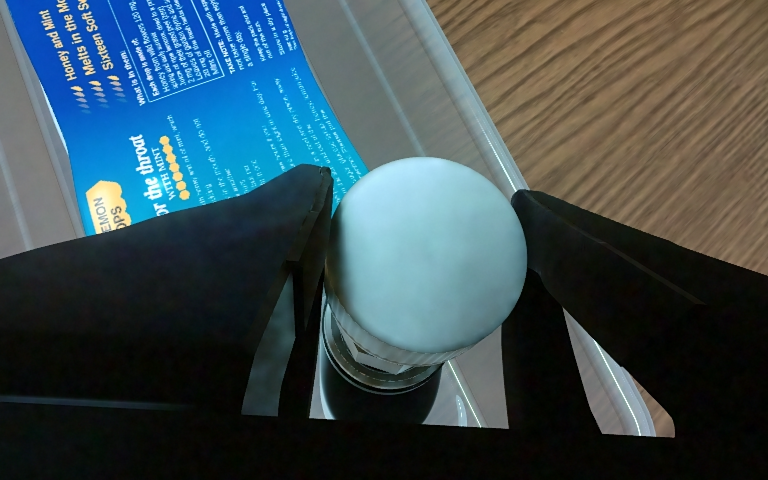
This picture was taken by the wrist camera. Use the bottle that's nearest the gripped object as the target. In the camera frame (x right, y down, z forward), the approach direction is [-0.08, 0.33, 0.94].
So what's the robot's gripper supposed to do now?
Tilt the gripped object's top 3 deg toward the top of the picture, pivoting on its lower end. Move the gripped object 1.6 mm toward the top of the picture. Then slide it straight on.

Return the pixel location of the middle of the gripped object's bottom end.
(414, 274)

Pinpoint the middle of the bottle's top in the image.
(397, 306)

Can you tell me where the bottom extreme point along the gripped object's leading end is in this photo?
(415, 366)

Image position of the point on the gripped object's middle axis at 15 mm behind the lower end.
(427, 250)

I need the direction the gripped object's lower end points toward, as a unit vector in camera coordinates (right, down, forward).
[-0.08, 0.28, 0.96]

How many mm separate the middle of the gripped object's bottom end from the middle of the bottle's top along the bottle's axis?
Unclear when looking along the axis: about 25 to 40 mm. A look from the side would settle it.

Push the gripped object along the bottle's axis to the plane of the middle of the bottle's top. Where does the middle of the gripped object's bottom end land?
(396, 314)
